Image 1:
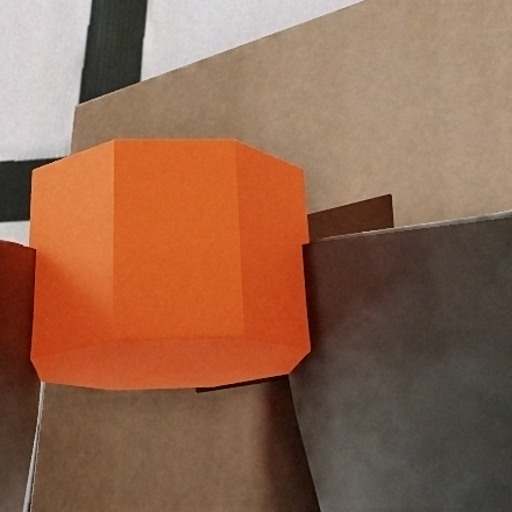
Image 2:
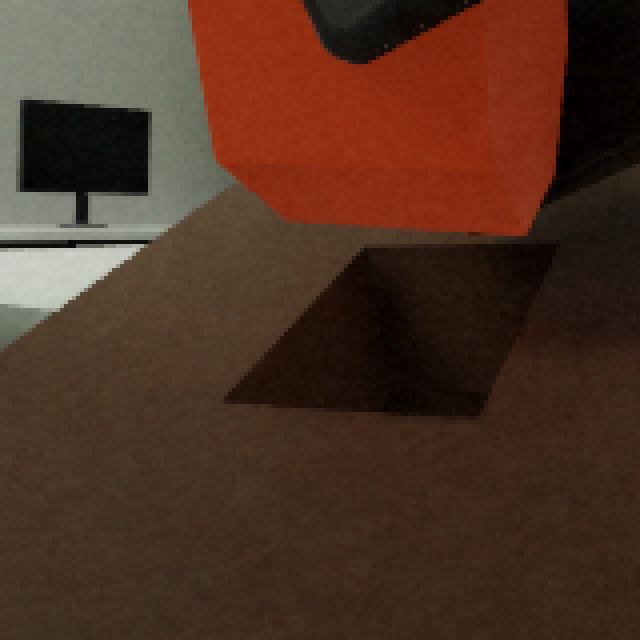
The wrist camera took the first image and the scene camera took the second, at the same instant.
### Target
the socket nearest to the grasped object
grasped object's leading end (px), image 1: (250,294)
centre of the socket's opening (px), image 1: (292,295)
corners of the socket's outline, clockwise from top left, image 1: (201,241), (391,193), (403,361), (195,393)
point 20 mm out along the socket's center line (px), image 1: (197,250)
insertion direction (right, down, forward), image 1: [0.58, 0.42, 0.70]
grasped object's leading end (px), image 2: (424,196)
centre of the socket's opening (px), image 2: (409,314)
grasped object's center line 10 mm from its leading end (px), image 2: (412,80)
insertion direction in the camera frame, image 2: [0.18, 0.93, 0.31]
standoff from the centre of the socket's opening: 10.5 mm
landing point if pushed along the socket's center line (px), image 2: (443,310)
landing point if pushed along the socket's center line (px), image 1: (298,315)
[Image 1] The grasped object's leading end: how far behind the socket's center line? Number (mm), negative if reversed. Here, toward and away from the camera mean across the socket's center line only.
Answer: -2.2
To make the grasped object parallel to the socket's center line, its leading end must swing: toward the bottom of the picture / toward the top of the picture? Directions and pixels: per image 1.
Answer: down
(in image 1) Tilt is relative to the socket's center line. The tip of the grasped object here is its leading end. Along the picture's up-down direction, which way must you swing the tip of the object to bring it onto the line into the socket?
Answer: Downward
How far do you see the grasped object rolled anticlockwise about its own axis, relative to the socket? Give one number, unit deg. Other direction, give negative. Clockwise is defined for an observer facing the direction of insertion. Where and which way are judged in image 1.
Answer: 0
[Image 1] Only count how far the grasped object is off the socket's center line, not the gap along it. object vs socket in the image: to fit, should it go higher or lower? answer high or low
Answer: high
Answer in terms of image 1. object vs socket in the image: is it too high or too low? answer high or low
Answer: low
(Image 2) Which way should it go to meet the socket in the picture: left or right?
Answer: Left
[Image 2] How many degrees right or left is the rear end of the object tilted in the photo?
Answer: 4° right.
